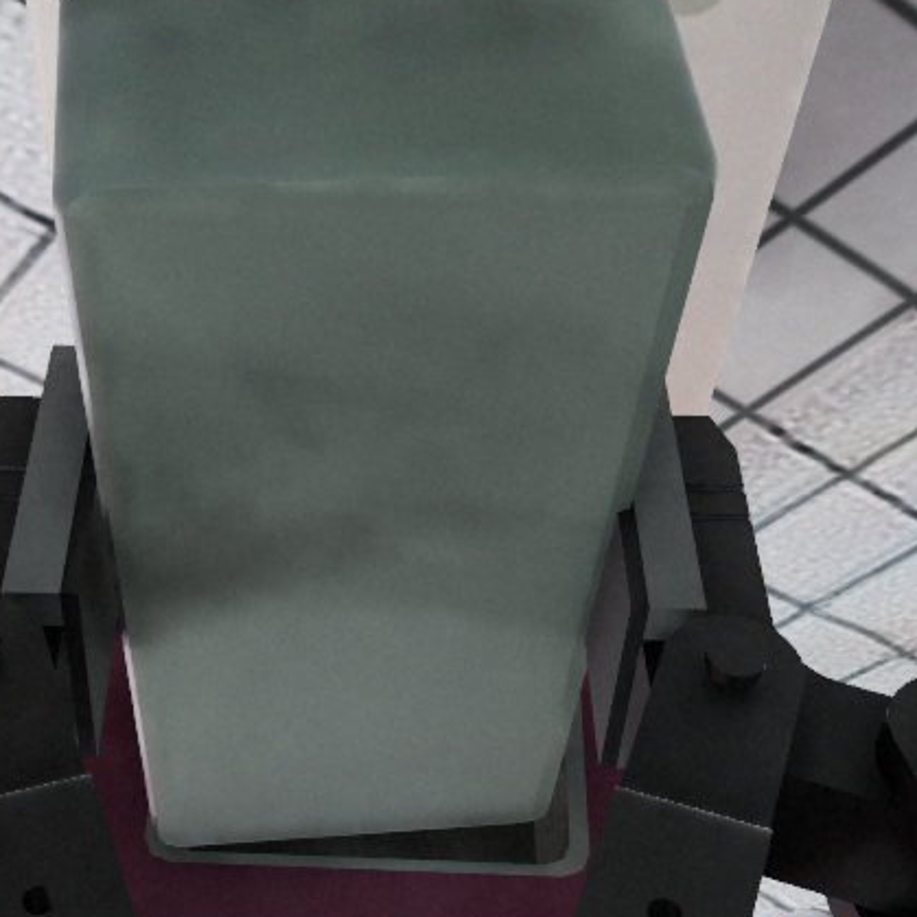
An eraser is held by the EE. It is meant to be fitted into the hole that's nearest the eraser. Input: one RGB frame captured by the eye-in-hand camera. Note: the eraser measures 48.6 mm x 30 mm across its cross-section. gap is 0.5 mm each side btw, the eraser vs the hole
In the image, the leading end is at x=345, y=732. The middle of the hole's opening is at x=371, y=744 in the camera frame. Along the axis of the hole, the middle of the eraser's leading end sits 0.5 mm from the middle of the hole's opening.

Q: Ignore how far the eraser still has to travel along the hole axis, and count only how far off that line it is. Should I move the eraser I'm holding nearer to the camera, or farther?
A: I should move it nearer.
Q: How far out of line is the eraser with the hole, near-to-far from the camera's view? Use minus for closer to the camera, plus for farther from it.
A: +1 mm
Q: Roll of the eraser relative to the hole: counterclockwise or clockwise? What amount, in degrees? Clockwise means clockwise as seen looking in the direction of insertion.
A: Counterclockwise, 7°
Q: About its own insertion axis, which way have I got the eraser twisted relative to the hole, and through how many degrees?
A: Counterclockwise, through 7 degrees.
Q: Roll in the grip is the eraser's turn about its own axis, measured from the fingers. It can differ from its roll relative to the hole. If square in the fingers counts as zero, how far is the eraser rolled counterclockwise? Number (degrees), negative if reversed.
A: 6
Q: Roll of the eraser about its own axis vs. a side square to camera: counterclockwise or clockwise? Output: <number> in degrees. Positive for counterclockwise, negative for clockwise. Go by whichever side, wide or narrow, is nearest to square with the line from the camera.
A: 7
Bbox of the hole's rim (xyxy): [164, 630, 570, 865]
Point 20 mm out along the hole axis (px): x=376, y=665
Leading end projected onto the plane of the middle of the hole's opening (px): x=344, y=734
